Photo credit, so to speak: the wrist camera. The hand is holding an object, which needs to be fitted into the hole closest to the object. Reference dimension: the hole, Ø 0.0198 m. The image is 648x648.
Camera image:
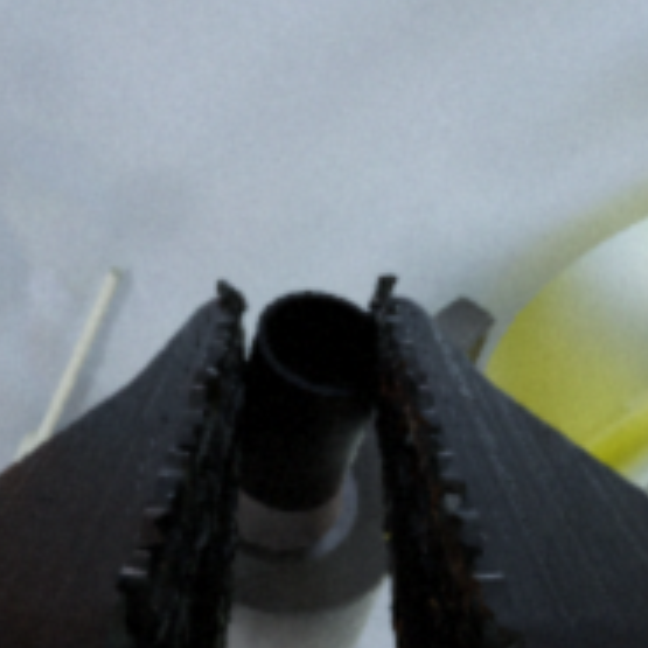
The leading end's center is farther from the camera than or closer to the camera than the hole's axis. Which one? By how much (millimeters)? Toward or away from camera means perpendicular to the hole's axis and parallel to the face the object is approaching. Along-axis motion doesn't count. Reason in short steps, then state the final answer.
Leading end at (282, 461), hole at (275, 485)
Gap along the axis ≈ 3.4 mm
Pushed straight in, it lands at (278, 476)
Its miss has a component of 9.9 px farther from the camera
Scale that way ≈ 5.82 px/mm
Offset = 9.9 / 5.82 = 1.7 mm
Answer: Farther, 1.7 mm

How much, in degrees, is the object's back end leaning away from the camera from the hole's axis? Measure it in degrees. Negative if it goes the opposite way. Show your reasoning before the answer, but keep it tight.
If it were straight, the object would be seen about 38° from end-on
It's seen about 39° from end-on
Its back end leans 39 - 38 = 1° farther from the camera, so its leading end points closer to the camera
Answer: 1

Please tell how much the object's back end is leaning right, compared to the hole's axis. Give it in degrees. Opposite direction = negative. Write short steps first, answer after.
Leading end at (282, 461)
20 mm back along its center line: (315, 367)
If it were straight, that would be at (312, 369)
The difference has a component of 2.1 px right
At about 7.64 px/mm, that's 2.1 / 7.64 = 0.3 mm
Its back end leans asin(0.3 / 20) = 1° that way, so its leading end points left
Answer: 1

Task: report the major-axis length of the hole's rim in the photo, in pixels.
140 px

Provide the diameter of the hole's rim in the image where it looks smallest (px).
117 px

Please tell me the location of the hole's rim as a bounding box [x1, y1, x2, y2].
[207, 428, 343, 549]

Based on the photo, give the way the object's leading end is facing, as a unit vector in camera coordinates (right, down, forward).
[-0.21, 0.79, 0.57]

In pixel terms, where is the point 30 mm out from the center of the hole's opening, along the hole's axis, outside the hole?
(320, 345)

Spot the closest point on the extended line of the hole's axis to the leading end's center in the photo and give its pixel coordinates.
(280, 471)

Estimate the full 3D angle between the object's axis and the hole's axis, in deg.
2°
